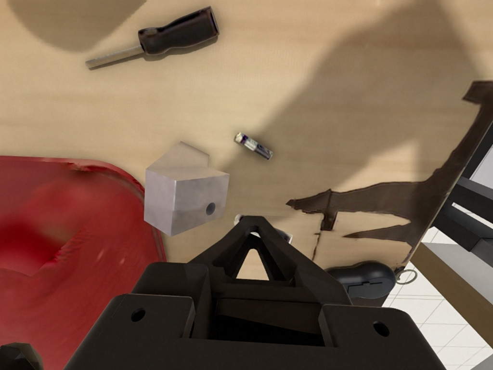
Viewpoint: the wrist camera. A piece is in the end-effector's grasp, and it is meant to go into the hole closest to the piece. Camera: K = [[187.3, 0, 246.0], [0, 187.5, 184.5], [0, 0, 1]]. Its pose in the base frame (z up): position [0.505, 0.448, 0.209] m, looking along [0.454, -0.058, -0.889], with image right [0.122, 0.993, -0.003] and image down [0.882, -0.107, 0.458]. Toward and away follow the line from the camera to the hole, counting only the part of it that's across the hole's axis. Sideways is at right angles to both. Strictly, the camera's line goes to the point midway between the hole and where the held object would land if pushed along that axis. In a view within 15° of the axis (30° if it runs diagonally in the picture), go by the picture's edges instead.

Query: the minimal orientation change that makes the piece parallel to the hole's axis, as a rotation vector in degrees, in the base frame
[0, 0, 0]
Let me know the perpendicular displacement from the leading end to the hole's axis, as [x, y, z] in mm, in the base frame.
[0.6, -0.3, 0.3]
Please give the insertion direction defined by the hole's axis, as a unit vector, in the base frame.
[-0.11, -0.83, -0.55]
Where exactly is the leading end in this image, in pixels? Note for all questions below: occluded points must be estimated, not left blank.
(236, 219)
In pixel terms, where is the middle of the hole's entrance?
(210, 208)
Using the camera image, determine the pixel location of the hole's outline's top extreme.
(213, 202)
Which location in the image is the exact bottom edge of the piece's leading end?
(233, 225)
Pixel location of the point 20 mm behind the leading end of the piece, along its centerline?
(258, 228)
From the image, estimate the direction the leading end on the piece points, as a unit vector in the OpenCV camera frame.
[-0.83, -0.26, 0.49]
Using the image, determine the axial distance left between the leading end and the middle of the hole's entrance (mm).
26.8 mm
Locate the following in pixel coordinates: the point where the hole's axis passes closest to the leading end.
(236, 220)
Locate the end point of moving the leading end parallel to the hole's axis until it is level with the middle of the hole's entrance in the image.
(211, 208)
